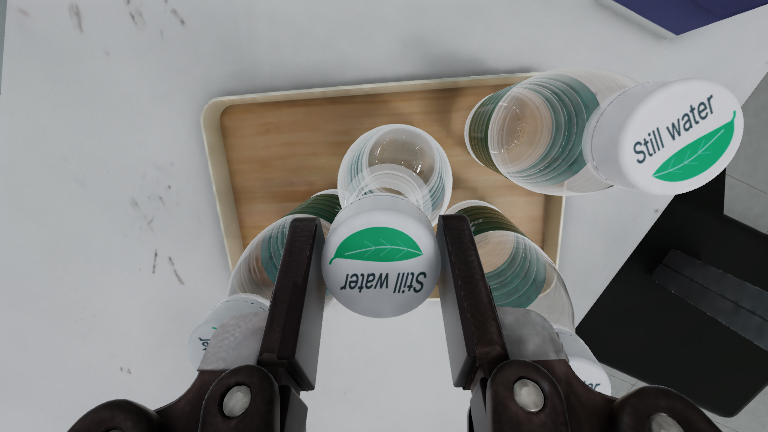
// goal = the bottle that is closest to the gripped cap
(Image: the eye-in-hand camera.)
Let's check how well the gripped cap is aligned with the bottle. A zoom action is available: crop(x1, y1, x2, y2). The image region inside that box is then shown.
crop(310, 160, 500, 350)
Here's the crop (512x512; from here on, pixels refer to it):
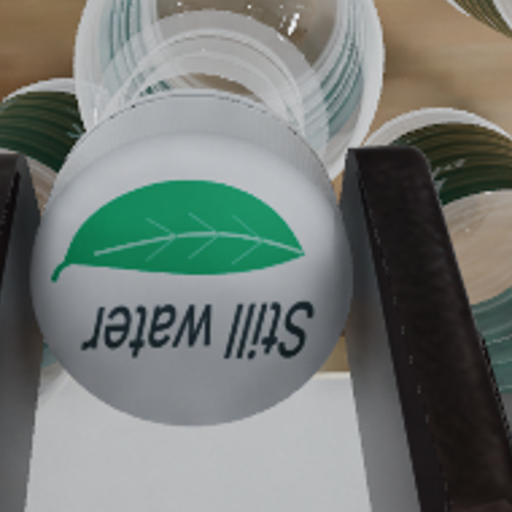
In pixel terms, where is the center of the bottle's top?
(197, 164)
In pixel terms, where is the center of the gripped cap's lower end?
(193, 228)
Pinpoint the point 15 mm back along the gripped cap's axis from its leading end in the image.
(191, 287)
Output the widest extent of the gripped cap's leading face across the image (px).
288 px
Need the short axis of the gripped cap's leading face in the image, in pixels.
267 px
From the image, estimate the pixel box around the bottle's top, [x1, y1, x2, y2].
[90, 57, 307, 266]
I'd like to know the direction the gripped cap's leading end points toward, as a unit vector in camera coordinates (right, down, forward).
[0.01, -0.29, 0.96]
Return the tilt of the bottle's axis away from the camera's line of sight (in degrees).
17°
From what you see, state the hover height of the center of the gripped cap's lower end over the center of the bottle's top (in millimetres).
5 mm
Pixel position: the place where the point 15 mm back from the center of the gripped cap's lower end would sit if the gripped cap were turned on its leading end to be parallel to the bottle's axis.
(179, 283)
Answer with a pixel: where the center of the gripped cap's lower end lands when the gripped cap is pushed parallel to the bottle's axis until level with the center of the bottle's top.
(197, 212)
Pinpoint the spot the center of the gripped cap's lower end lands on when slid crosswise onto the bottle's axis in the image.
(193, 178)
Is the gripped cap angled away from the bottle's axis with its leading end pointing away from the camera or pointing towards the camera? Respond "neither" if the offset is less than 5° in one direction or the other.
neither
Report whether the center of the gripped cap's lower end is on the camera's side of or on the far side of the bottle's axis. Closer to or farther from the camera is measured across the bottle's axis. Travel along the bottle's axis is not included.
far side
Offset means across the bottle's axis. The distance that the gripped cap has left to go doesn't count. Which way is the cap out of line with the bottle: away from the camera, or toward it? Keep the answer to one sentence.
It is out of line away from the camera.
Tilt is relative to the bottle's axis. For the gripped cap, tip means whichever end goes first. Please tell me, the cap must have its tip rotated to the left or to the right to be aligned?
To the right.
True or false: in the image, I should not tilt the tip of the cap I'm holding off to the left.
True
